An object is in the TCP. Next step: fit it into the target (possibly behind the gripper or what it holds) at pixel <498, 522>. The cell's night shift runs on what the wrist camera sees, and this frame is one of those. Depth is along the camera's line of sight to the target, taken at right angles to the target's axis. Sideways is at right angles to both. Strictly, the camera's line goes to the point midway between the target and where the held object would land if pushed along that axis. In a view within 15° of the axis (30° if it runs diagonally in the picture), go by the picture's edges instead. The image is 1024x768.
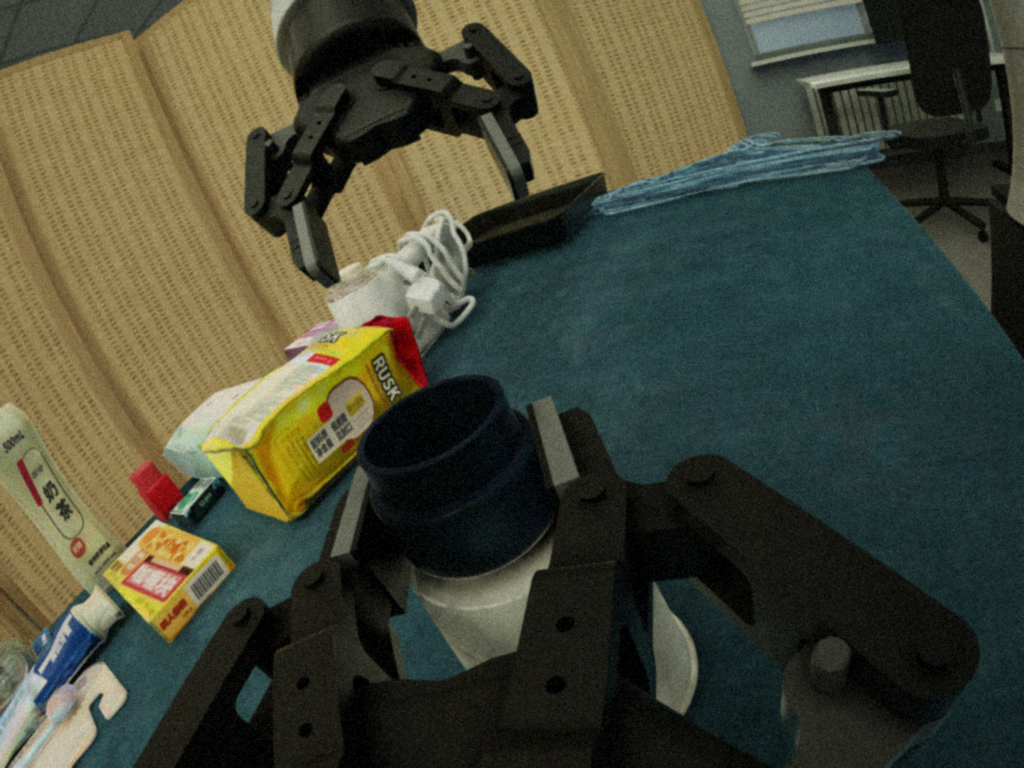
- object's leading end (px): (481, 518)
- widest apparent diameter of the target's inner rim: 207 px
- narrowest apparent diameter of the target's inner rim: 129 px
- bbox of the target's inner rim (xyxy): [408, 455, 598, 607]
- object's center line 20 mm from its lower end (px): (448, 457)
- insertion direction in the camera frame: [0.38, 0.82, 0.43]
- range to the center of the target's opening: 13.2 cm
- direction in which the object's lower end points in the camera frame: [0.36, 0.82, 0.44]
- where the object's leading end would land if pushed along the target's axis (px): (484, 523)
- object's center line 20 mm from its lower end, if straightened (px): (446, 457)
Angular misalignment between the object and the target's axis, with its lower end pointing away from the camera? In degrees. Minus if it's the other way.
1
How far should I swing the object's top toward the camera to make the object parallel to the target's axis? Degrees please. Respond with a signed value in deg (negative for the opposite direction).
-1
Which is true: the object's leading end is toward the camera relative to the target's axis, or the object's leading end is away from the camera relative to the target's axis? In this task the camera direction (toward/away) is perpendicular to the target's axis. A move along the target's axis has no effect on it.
away
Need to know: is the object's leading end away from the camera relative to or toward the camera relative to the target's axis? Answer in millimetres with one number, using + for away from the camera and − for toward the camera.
2.6
